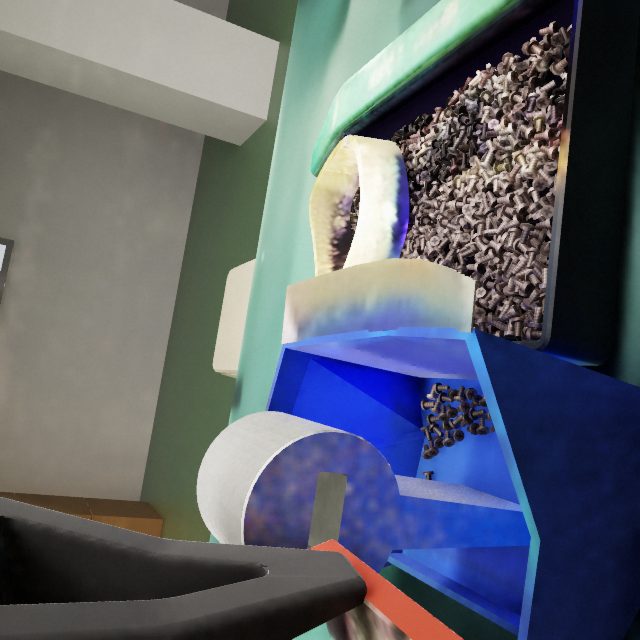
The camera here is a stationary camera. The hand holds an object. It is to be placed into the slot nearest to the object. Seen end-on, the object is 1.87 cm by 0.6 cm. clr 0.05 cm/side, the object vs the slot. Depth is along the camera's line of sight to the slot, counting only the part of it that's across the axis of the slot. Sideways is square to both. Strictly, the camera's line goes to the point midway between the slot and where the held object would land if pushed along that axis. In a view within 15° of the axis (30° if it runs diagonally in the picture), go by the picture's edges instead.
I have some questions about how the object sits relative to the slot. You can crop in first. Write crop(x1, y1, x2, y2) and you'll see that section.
crop(250, 390, 500, 640)
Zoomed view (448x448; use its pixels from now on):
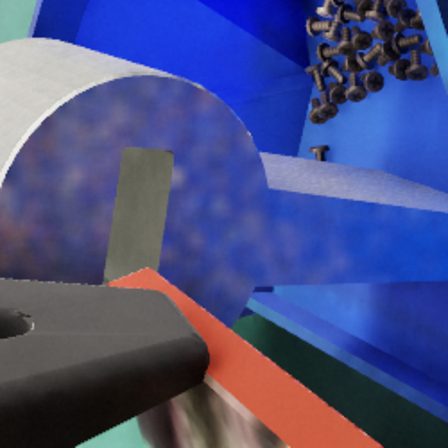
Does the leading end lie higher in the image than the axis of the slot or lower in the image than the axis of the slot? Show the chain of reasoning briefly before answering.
Leading end at (145,352), slot at (137,231)
Gap along the axis ≈ 8.3 mm
Pushed straight in, it lands at (114,327)
Its miss has a component of 91.1 px down in the image
Scale that way ≈ 8.79 px/mm
Offset = 91.1 / 8.79 = 10.4 mm
=> lower
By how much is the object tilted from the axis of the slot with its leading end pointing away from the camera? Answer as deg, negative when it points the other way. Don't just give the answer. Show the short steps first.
If it were straight, the object would be seen about 33° from end-on
It's seen about 30° from end-on
Its rear end leans 33 - 30 = 3° toward the camera, so its leading end points away from the camera
=> 3
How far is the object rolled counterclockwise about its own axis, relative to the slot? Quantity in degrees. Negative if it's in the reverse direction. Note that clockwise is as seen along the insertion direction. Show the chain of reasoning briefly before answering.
Across its leading end, its midline runs from (120,363) to (169,342)
Matched to the slot, that would run from (120,352) to (169,353)
So it's rolled about 24° counterclockwise
=> 24
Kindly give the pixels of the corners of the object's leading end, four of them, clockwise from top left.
(100,283), (149,263), (188,420), (141,443)
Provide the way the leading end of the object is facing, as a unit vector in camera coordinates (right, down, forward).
[-0.35, 0.04, 0.94]
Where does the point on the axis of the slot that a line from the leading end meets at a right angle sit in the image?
(169,251)
